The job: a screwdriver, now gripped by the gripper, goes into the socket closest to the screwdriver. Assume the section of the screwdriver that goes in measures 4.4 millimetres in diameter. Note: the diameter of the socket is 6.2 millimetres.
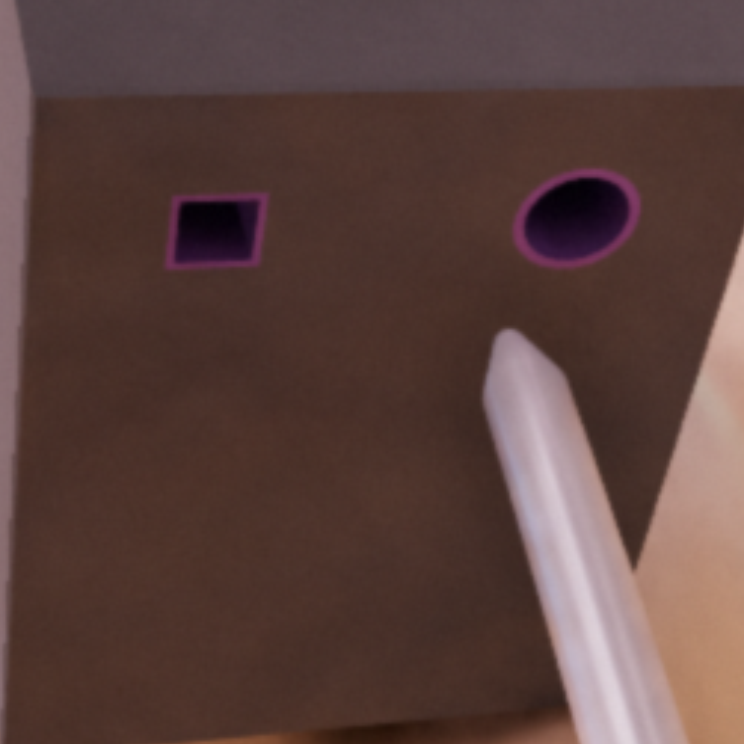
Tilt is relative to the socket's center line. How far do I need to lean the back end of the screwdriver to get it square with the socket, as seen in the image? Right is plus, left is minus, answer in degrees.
2°
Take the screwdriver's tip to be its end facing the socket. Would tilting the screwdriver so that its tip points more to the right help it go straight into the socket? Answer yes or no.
no
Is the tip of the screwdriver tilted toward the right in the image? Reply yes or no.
yes
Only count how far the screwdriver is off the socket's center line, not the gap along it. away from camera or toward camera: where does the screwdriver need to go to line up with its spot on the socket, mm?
away from camera, 4.2 mm
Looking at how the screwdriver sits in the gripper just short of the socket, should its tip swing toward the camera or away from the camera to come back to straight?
Its tip should swing 8° toward the camera.
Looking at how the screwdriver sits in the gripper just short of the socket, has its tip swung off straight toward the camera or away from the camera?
Its tip has swung 8° away from the camera.
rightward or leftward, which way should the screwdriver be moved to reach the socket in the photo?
rightward
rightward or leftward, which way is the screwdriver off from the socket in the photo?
leftward
